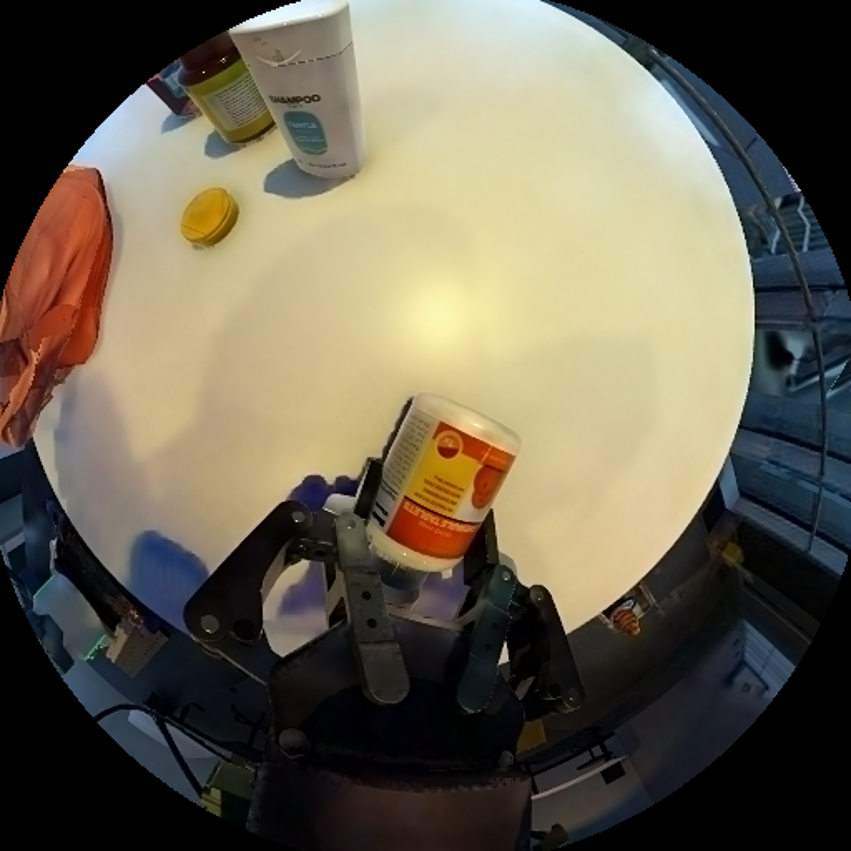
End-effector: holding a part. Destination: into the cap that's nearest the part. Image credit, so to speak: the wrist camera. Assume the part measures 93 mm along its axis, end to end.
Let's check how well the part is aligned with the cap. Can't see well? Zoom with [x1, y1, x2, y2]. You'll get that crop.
[230, 360, 570, 700]
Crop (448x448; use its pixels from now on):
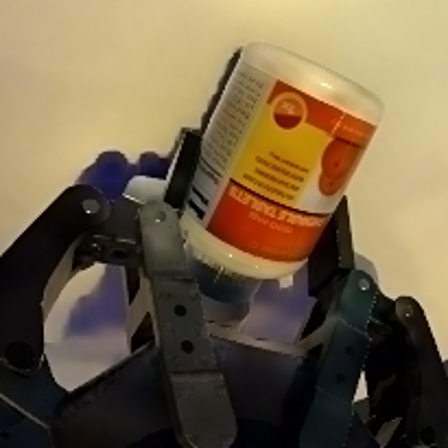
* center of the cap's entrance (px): (209,293)

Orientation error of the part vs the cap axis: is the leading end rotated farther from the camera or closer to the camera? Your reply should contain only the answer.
closer
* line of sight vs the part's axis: 60 degrees
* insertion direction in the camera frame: [-0.34, 0.93, 0.15]
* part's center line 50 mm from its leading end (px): (269,172)
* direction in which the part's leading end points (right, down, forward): [-0.43, 0.90, 0.06]

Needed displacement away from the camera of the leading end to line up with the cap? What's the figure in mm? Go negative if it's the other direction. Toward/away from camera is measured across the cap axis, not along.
9.7

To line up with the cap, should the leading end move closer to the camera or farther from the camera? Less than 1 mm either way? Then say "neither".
farther

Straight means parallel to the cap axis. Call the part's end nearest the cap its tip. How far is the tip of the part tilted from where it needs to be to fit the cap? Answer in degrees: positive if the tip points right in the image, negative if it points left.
-5°

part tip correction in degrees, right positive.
5
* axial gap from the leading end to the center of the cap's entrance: 18.1 mm
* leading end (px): (216,276)
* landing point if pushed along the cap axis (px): (204,306)
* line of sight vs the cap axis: 51 degrees
